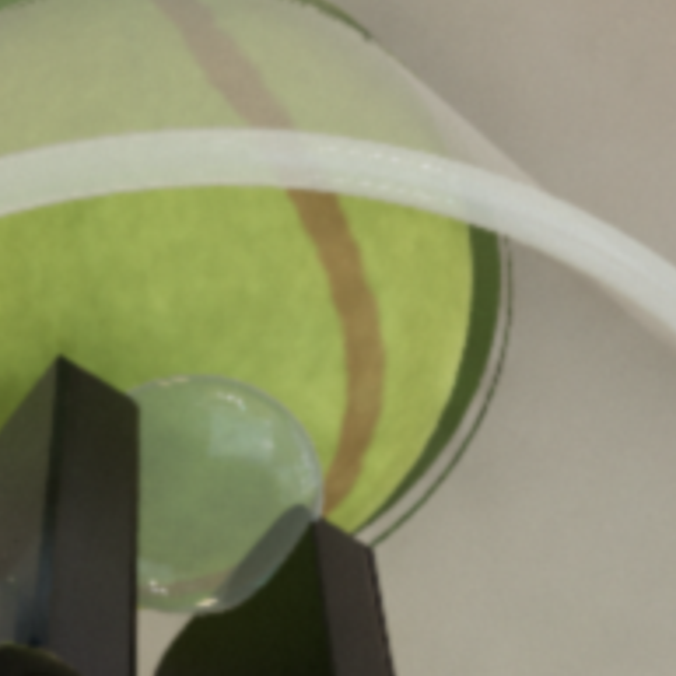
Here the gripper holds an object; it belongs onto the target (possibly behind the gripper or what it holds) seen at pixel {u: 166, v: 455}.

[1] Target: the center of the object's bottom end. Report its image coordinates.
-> [191, 473]
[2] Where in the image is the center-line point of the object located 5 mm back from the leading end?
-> [193, 510]
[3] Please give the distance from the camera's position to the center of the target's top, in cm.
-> 16.3 cm
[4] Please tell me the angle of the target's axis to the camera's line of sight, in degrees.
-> 35
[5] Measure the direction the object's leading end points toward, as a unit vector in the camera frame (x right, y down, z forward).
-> [-0.06, -0.27, 0.96]
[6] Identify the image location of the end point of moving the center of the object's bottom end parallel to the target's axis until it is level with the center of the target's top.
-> [187, 431]
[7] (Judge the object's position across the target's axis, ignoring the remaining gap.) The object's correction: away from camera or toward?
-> Away from the camera.
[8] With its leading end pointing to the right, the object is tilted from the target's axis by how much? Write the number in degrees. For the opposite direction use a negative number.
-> 2
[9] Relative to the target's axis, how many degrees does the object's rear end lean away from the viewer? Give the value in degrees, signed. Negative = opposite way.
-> -2
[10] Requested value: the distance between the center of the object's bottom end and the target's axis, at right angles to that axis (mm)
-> 2.8
